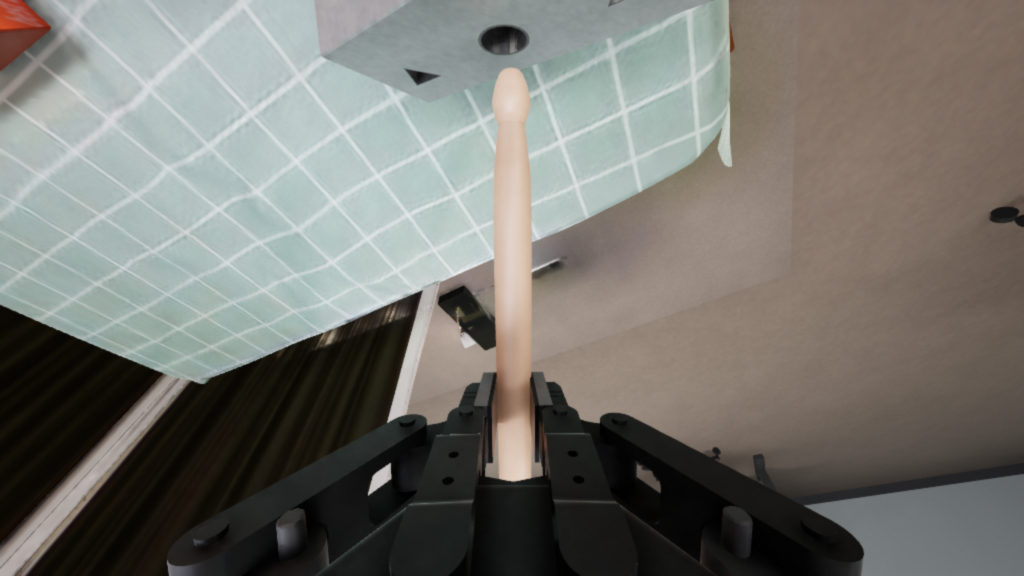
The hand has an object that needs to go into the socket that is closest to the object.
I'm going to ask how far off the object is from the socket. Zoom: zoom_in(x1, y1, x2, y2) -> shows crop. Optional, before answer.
zoom_in(390, 0, 710, 320)
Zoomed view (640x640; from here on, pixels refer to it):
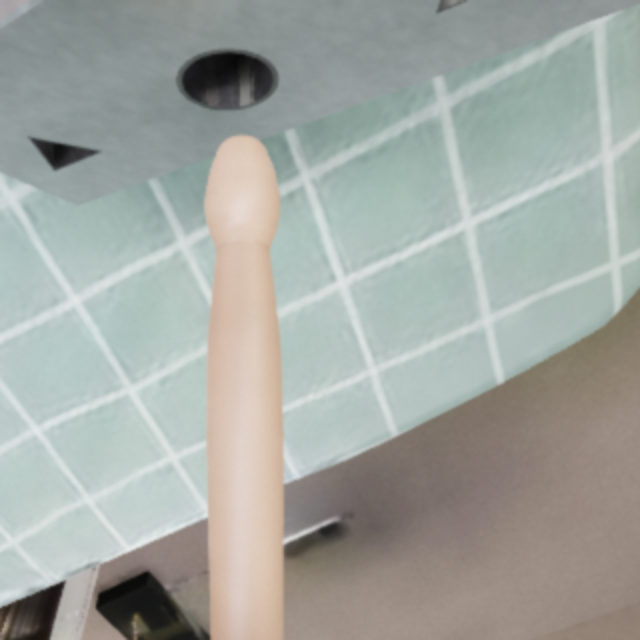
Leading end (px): [241, 141]
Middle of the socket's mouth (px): [227, 82]
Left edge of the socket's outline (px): [182, 83]
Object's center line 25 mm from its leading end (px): [243, 284]
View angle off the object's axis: 68°
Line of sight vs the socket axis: 62°
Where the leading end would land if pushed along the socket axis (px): [240, 64]
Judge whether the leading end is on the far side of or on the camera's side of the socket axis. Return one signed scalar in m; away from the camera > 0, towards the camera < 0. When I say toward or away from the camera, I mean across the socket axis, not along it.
-0.0054
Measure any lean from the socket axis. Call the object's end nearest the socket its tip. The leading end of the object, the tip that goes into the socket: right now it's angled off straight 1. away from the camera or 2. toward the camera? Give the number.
2
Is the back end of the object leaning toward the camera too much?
No
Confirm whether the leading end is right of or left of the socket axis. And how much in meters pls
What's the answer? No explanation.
Right, 0.0024 m
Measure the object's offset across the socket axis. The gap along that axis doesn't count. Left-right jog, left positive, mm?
2.4 mm
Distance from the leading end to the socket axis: 0.0060 m
